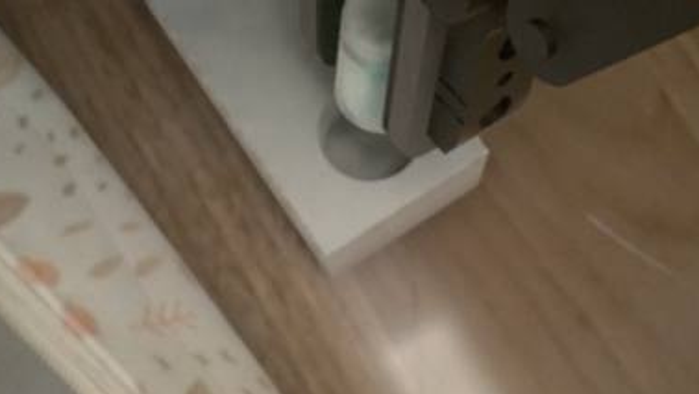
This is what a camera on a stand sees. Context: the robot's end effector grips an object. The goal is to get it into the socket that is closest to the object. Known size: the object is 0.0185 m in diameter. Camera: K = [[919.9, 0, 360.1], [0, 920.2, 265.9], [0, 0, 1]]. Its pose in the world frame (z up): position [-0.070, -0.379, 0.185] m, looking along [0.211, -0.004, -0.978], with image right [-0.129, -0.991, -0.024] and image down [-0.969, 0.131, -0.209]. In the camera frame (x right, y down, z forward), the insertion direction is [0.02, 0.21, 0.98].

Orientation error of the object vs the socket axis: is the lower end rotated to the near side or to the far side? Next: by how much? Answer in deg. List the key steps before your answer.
If it were straight, the object would be seen about 23° from end-on
It's seen about 39° from end-on
Its tail end leans 39 - 23 = 16° to the far side, so its lower end points to the near side
=> near side, 16 degrees
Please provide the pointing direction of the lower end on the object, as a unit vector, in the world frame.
[-0.26, 0.08, -0.96]
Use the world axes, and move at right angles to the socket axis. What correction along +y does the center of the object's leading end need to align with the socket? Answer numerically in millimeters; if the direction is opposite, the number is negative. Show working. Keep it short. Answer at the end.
Move right ≈ -3.2 mm, along [-0.12, -0.99, 0.00]
Move to the far side ≈ -4.0 mm, along [0.99, -0.12, 0.00]
y: -3.2 × -0.99 + -4.0 × -0.12 = 3.6 mm
=> +3.6
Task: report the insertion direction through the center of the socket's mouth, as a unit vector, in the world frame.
[0.00, 0.00, -1.00]
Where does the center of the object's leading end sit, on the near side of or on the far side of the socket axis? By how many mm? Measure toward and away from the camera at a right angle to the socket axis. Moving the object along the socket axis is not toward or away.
far side, 4.0 mm
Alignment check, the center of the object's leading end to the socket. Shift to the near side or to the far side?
near side
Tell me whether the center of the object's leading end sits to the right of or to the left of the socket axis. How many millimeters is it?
right, 3.2 mm
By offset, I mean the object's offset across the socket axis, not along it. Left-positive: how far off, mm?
-3.2 mm
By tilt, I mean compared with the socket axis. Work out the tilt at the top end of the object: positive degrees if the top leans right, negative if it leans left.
+3°
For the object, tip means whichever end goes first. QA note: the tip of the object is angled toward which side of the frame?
Left
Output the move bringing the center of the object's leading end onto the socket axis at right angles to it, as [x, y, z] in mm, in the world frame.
[-3.6, 3.7, 0.0]
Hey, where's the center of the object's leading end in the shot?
[386, 91]
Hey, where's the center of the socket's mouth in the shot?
[369, 130]
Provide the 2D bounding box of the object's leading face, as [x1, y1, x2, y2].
[335, 51, 438, 133]
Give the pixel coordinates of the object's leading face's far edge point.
[385, 51]
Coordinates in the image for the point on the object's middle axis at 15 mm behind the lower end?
[390, 33]
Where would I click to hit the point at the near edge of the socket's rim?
[370, 181]
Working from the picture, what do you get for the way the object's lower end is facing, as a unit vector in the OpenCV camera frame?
[-0.02, 0.47, 0.88]
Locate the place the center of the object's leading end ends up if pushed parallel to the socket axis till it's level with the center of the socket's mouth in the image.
[386, 110]
